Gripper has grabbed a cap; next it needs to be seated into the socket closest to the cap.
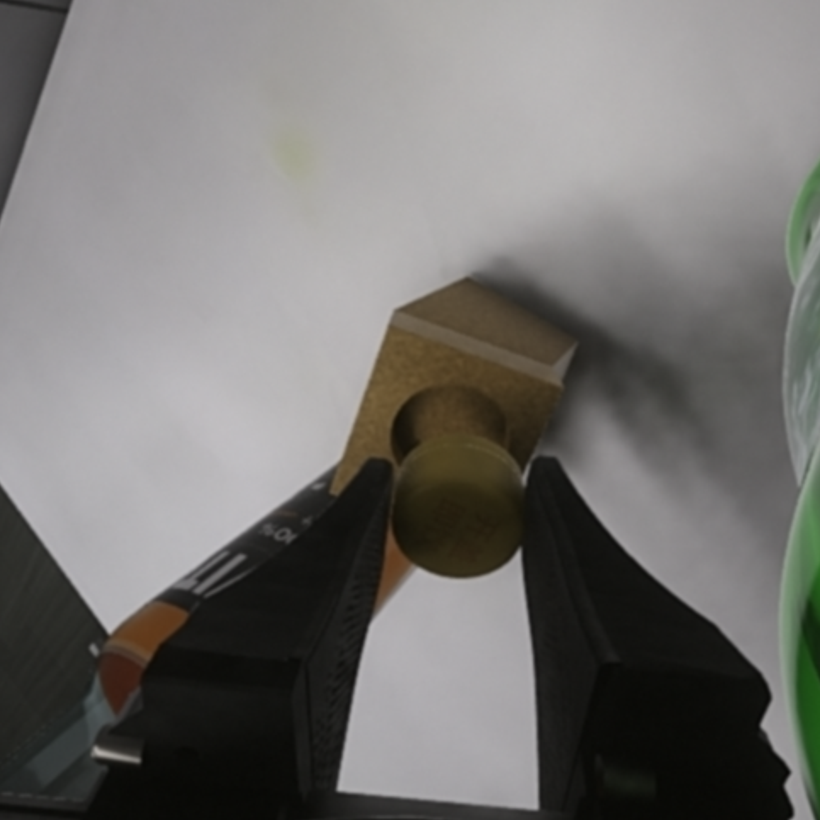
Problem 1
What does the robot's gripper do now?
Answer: Swing the cap's rear end 3.8° right and 9.3° towards the camera, pivoting on its leading end. Shift the cap 2.2 mm left. Then push it straight in.
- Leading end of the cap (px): [460, 486]
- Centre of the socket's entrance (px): [449, 439]
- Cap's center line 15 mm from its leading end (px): [457, 528]
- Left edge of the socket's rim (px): [390, 442]
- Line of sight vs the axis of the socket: 24.2°
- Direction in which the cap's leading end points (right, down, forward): [0.07, -0.47, 0.88]
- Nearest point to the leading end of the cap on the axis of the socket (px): [450, 486]
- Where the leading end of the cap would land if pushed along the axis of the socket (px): [457, 440]
